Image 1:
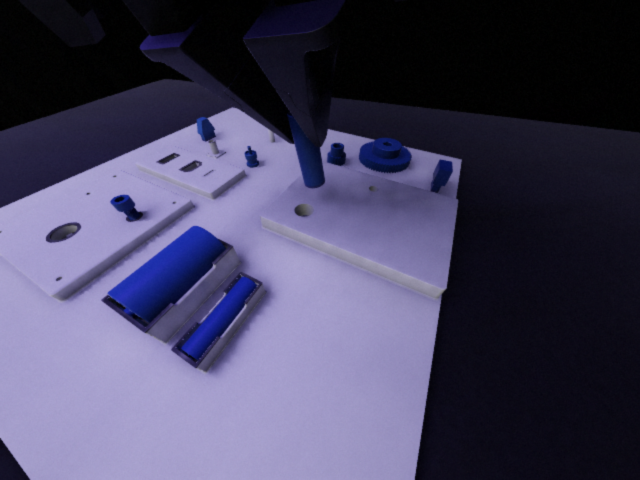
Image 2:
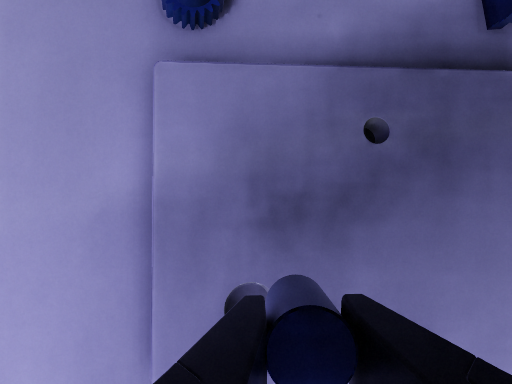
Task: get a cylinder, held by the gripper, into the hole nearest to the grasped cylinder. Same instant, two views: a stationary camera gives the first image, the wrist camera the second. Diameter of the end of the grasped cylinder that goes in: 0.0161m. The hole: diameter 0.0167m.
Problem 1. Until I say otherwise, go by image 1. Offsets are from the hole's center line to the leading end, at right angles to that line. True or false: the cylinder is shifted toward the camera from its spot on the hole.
True
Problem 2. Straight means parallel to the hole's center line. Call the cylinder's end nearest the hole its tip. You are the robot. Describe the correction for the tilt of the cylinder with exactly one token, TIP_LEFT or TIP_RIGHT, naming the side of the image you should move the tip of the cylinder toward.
TIP_LEFT
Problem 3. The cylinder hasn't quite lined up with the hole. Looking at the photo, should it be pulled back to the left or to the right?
It should be pulled back to the left.
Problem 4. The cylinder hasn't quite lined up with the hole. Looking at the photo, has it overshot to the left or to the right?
It has overshot to the right.
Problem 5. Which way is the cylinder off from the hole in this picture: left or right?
right
